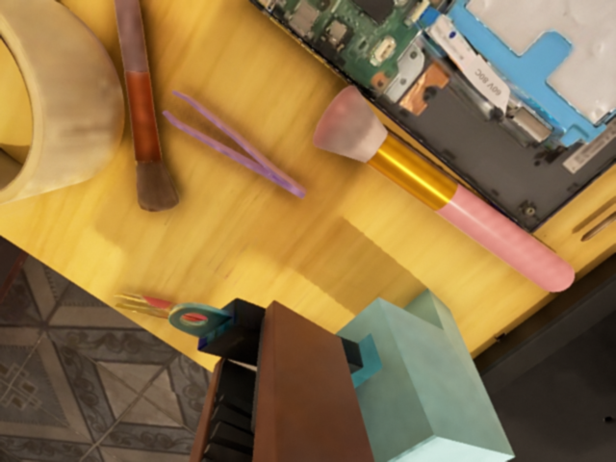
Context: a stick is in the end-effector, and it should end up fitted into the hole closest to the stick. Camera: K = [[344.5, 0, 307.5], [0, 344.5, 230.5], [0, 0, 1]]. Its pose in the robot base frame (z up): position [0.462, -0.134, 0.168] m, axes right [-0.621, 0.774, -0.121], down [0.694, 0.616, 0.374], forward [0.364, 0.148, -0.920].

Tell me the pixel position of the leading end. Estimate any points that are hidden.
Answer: (344, 365)
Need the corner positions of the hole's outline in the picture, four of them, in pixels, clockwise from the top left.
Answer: (329, 366), (370, 332), (383, 367), (336, 401)
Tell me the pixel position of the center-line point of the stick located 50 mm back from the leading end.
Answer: (228, 326)
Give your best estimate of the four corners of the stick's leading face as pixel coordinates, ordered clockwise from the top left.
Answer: (326, 363), (359, 343), (364, 367), (329, 387)
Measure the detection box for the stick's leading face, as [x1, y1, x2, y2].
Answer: [326, 343, 364, 387]
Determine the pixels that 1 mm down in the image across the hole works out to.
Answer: 2.9
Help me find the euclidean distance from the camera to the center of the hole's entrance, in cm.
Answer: 13.6 cm
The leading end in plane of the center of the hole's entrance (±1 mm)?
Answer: yes
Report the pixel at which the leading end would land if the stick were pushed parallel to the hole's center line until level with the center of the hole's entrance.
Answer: (345, 366)
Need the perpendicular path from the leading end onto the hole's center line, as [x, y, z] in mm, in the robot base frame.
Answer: [-3.7, 1.0, 2.4]
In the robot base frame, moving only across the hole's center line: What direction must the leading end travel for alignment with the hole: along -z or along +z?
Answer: +z
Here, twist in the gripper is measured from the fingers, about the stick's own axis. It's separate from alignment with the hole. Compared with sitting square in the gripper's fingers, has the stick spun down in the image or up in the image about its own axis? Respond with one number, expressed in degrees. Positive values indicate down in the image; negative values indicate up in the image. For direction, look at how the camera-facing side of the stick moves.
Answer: +11
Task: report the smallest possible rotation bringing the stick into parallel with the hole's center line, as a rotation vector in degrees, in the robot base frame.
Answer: [1, 0, 1]
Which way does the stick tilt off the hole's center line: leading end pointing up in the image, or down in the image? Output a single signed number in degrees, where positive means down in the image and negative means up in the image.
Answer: 0
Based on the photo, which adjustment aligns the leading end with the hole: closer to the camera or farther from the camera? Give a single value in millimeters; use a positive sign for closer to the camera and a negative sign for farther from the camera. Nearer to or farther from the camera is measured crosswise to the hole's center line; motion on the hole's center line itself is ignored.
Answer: +4
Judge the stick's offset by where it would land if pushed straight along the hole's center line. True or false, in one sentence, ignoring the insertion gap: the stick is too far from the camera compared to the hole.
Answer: True, it is too far from the camera.
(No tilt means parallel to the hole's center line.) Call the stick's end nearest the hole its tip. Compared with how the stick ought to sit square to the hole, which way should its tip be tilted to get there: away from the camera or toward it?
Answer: Toward it
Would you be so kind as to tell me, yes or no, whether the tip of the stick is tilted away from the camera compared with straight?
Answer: Yes
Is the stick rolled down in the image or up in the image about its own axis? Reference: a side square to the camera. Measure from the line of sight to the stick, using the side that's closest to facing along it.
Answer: up
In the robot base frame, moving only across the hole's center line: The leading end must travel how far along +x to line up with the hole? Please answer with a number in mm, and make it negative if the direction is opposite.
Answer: -4
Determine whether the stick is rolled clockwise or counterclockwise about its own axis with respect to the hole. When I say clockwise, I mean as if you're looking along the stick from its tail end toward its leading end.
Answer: clockwise
